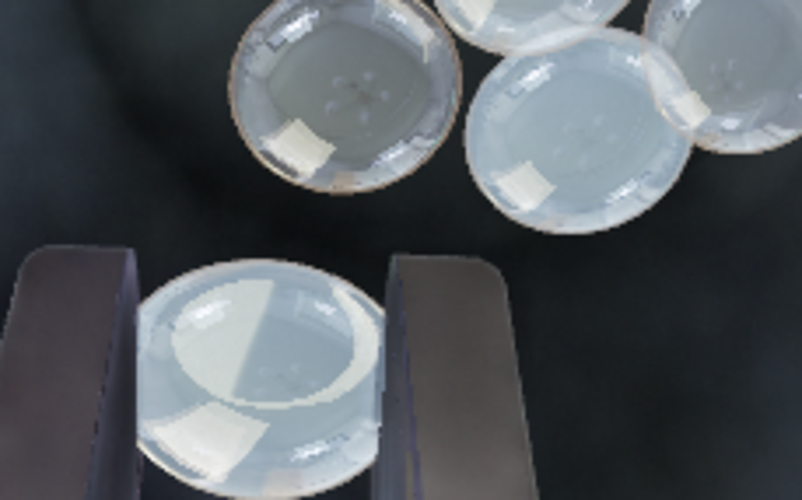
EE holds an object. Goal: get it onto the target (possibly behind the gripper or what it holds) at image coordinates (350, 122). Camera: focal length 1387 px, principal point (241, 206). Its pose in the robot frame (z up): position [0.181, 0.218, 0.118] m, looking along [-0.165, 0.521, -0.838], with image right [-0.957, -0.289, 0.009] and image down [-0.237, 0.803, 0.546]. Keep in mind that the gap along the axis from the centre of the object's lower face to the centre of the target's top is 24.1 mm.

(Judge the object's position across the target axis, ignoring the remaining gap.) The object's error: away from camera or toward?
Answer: Away from the camera.

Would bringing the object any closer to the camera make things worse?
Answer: No

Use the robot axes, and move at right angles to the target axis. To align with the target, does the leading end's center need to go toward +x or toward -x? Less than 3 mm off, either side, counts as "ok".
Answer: -x

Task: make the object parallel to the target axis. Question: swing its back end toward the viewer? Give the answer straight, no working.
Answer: yes

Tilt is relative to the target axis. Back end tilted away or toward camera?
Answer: away

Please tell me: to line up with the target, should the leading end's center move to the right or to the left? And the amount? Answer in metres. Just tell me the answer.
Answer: right, 0.0077 m

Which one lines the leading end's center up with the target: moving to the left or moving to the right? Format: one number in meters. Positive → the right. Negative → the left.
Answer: 0.0077

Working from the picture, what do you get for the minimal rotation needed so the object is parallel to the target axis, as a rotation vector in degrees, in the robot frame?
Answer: [9, -1, 0]

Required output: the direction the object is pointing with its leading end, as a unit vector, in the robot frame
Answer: [-0.01, -0.15, -0.99]

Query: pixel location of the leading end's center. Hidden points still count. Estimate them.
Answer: (263, 343)

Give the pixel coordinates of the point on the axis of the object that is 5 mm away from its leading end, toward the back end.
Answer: (260, 401)

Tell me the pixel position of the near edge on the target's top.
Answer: (345, 57)

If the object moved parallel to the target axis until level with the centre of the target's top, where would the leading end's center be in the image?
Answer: (256, 155)

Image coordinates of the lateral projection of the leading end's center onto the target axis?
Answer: (378, 306)

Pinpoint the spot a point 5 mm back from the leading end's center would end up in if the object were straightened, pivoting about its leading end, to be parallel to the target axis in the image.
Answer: (264, 393)

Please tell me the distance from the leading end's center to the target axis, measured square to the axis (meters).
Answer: 0.0080 m
